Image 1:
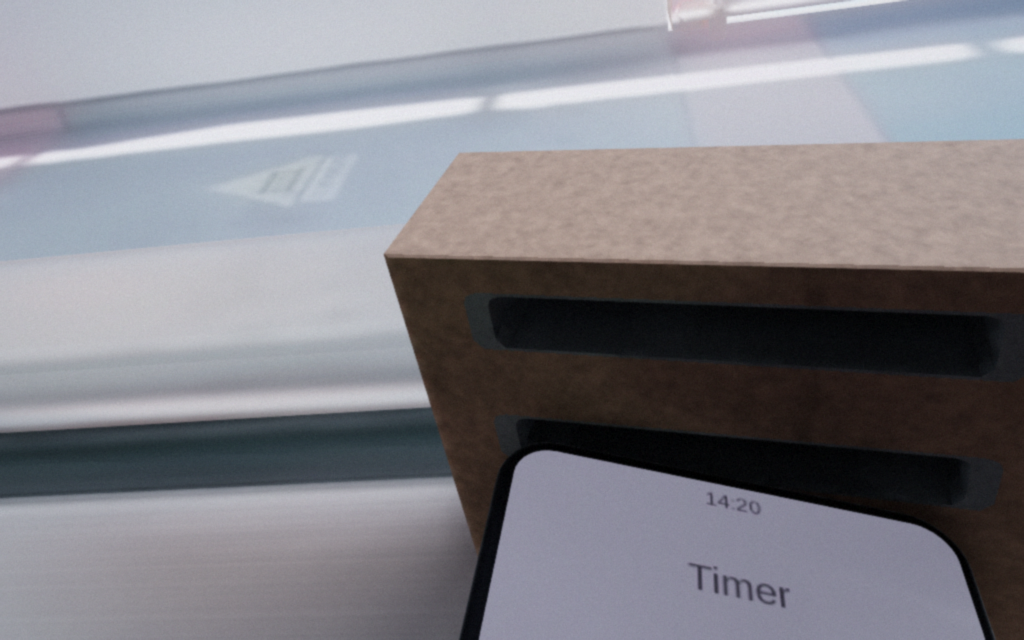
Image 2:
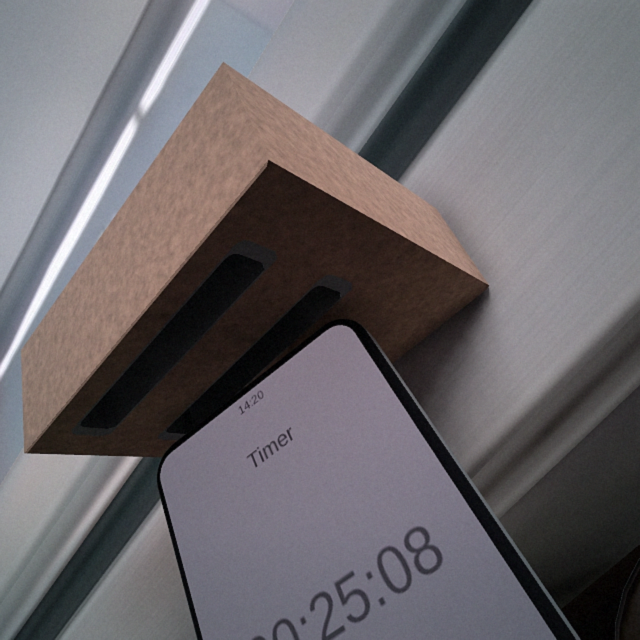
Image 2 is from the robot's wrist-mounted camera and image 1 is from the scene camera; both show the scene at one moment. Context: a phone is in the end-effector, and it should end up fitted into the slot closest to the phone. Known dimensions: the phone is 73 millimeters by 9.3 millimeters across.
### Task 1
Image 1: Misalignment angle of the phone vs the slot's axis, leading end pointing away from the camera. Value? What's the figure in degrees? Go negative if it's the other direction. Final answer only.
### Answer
2
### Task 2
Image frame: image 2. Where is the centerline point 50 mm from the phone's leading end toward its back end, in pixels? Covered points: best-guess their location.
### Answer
[327, 557]
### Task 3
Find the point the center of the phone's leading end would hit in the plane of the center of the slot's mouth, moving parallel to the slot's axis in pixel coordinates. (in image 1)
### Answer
[726, 456]
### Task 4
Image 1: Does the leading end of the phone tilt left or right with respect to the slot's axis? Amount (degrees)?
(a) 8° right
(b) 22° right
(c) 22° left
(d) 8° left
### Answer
d
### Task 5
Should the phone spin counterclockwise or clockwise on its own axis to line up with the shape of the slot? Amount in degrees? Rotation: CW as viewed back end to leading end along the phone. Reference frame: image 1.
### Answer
counterclockwise, 17°
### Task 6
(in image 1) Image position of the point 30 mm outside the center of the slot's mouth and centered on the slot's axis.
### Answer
[702, 611]
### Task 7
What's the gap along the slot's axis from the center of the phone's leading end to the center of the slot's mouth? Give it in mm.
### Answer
8 mm
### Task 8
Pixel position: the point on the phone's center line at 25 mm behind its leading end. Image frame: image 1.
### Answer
[730, 629]
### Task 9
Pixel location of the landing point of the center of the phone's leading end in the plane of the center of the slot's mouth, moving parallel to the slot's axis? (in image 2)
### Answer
[246, 367]
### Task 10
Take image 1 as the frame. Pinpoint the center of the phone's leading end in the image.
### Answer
[722, 492]
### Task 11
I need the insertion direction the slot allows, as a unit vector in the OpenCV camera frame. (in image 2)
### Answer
[-0.33, -0.77, 0.55]
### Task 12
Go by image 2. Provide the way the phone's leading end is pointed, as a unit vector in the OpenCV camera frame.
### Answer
[-0.41, -0.67, 0.61]
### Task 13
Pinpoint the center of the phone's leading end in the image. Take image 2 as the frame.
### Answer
[253, 390]
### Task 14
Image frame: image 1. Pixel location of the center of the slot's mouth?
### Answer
[723, 458]
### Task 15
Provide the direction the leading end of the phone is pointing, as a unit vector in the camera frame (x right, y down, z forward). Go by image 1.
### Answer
[0.16, -0.60, 0.78]
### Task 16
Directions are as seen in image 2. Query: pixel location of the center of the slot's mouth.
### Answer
[246, 369]
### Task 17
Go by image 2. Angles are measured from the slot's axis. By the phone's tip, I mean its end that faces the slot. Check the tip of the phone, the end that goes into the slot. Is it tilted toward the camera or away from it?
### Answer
Away from it
